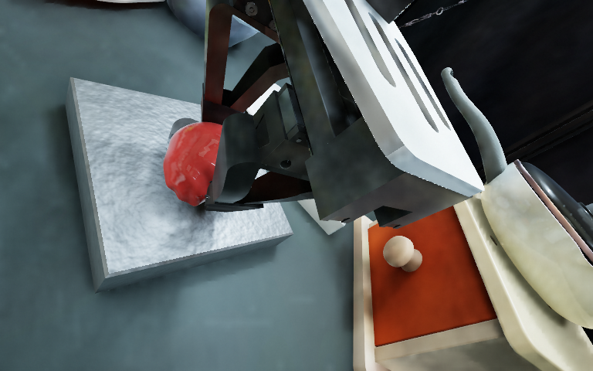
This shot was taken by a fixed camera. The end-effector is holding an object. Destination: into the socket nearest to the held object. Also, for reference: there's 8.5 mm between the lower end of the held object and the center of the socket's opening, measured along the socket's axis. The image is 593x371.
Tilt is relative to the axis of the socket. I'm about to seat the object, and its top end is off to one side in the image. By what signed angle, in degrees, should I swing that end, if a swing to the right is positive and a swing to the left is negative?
-6°
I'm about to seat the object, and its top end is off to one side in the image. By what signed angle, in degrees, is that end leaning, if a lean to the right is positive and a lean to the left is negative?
6°
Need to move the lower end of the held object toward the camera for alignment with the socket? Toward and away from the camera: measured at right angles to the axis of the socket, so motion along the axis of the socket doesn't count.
No
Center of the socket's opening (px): [207, 151]
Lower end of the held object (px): [206, 171]
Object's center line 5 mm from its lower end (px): [211, 167]
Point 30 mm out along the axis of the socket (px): [228, 121]
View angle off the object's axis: 44°
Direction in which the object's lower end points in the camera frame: [-0.70, 0.45, 0.56]
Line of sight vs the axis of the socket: 47°
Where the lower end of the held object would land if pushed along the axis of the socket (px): [200, 178]
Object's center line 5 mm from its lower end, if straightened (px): [210, 166]
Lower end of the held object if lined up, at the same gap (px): [213, 143]
